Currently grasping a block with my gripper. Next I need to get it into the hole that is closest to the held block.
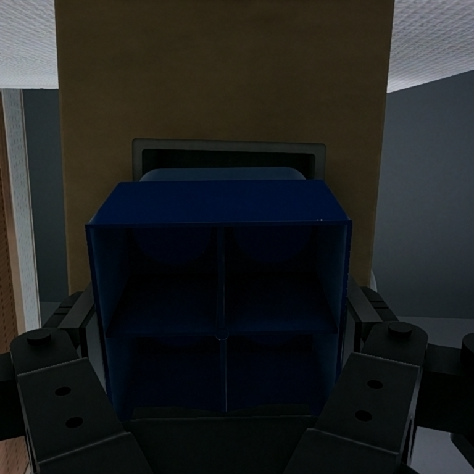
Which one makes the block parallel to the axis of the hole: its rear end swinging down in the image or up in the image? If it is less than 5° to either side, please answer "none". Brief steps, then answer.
Leading end at (224, 247)
50 mm back along its center line: (223, 319)
If it were straight, that would be at (208, 290)
The difference has a component of 29.8 px down in the image
At about 3.5 px/mm, that's 29.8 / 3.5 = 8.5 mm
Its rear end leans asin(8.5 / 50) = 10° that way, so its leading end points up in the image
So: Up
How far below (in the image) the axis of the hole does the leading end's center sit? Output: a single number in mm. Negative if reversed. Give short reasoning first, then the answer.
Leading end at (224, 247), hole at (226, 236)
Gap along the axis ≈ 6.8 mm
Pushed straight in, it lands at (225, 243)
Its miss has a component of 6.8 px down in the image
Scale that way ≈ 2.57 px/mm
Offset = 6.8 / 2.57 = 2.6 mm
So: 2.6
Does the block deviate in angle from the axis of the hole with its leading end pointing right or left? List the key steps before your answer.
Leading end at (224, 247)
50 mm back along its center line: (223, 319)
If it were straight, that would be at (208, 290)
The difference has a component of 14.1 px right
At about 3.68 px/mm, that's 14.1 / 3.68 = 3.8 mm
Its rear end leans asin(3.8 / 50) = 4° that way, so its leading end points left
So: Left
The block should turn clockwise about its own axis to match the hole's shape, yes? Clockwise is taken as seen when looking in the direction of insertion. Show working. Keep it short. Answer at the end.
Across its leading end, its midline runs from (142, 248) to (305, 245)
Matched to the hole, that would run from (142, 246) to (305, 248)
So it's rolled about 2° counterclockwise
So: Yes
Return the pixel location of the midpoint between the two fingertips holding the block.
(223, 303)
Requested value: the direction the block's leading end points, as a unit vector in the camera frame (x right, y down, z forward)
[-0.02, -0.37, 0.93]
